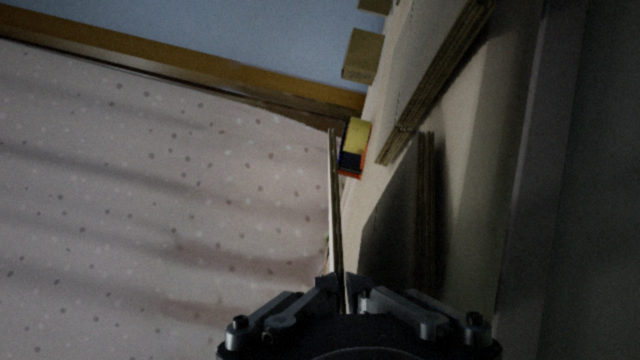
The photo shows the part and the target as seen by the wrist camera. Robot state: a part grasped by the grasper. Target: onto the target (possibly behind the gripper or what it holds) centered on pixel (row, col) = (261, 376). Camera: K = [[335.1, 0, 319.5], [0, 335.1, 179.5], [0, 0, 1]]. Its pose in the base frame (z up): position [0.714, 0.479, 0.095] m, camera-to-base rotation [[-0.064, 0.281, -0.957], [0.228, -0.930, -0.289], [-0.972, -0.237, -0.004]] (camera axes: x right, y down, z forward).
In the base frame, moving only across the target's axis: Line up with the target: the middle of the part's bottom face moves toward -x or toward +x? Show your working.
Move toward the bottom of the picture ≈ -17.6 mm, along [0.49, -0.87, 0.00]
Move further from the camera ≈ 10.0 mm, along [-0.87, -0.49, 0.00]
x: -17.6 × 0.49 + 10.0 × -0.87 = -17.3 mm
Final answer: -x

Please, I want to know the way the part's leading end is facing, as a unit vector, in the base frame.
[-0.06, 0.25, -0.97]

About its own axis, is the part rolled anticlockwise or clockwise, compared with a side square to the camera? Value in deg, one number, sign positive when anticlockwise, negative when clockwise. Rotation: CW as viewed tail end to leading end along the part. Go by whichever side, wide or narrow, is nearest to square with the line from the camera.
22

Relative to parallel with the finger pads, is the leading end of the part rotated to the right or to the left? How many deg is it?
Can't tell exactly from this view: somewhere between 66 degrees right and 99 degrees right. A closer look or another angle would help.

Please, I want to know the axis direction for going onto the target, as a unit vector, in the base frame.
[0.00, 0.00, -1.00]

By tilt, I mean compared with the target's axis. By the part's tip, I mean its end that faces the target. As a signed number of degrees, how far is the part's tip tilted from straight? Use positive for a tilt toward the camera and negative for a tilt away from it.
+4°

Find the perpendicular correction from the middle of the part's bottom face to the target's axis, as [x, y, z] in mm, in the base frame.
[-17.3, 10.4, 0.0]

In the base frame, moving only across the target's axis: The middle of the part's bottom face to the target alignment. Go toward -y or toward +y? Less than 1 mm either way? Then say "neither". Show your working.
Move toward the bottom of the picture ≈ -17.6 mm, along [0.49, -0.87, 0.00]
Move further from the camera ≈ 10.0 mm, along [-0.87, -0.49, 0.00]
y: -17.6 × -0.87 + 10.0 × -0.49 = 10.4 mm
Final answer: +y

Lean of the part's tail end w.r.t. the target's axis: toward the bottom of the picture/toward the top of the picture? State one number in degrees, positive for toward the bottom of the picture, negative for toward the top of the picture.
14

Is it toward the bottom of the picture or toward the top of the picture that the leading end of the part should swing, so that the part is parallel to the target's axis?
down

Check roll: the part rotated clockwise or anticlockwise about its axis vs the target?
anticlockwise

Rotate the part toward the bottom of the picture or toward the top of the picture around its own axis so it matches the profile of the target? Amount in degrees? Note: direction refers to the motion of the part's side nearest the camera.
3 degrees down

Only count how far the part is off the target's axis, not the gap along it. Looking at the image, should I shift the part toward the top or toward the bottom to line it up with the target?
Shift it toward the top of the image.

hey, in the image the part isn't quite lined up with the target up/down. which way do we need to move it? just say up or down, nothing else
up

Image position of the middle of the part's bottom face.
(338, 270)

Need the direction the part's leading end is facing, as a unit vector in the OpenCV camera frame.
[1.00, -0.02, -0.01]

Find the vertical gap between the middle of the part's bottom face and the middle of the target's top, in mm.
37.1

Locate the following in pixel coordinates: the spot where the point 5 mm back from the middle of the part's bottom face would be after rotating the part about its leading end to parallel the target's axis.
(333, 269)
